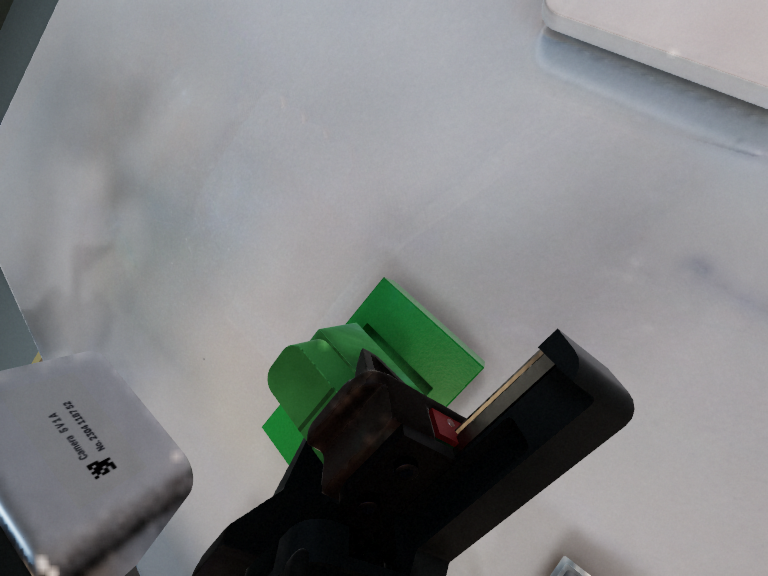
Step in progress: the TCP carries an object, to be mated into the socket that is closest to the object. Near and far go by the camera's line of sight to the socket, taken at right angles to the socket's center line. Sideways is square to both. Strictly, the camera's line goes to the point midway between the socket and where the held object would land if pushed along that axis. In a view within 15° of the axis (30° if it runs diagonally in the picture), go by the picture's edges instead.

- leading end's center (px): [374, 375]
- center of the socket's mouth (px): [384, 370]
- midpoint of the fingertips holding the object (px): [357, 375]
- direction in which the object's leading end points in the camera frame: [0.41, 0.02, 0.91]
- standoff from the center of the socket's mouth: 26 mm
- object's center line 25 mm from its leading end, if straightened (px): [357, 385]
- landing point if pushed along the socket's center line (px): [388, 368]
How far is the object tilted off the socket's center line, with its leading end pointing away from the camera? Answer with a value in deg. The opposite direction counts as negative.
-5
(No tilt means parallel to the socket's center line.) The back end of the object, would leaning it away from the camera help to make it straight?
No
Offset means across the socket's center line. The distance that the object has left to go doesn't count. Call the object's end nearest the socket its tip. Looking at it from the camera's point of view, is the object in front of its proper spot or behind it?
front
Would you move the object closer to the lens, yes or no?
No
